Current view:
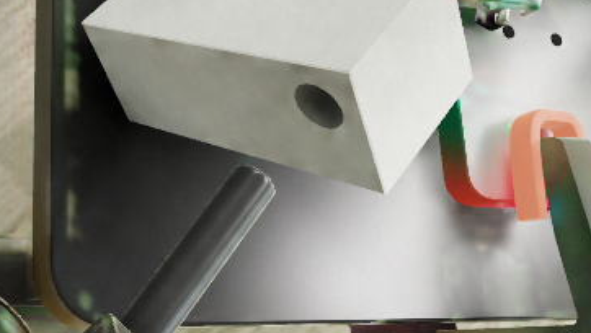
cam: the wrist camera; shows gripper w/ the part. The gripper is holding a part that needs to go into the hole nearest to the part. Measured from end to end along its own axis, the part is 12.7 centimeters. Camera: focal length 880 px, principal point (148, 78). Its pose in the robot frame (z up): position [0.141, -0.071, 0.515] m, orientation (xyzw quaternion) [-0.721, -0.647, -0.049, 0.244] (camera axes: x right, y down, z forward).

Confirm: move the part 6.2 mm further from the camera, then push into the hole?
Not yet. Swing the part's rear end 4° to the left and 6° nearer to the camera, pivoting on its leading end. Then make that move, and slide it straight in.
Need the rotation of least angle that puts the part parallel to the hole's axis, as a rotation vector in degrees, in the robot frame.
[-4, -3, -5]
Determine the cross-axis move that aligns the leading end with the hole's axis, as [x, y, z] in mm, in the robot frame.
[1.4, 1.0, -6.0]
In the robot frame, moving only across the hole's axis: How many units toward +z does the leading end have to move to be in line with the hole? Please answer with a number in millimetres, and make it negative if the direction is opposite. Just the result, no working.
-6.0
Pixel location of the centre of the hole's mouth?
(318, 106)
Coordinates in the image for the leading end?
(257, 176)
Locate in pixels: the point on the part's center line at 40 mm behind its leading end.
(151, 321)
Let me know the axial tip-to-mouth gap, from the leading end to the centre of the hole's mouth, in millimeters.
29.4 mm
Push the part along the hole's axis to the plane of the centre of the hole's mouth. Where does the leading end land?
(327, 94)
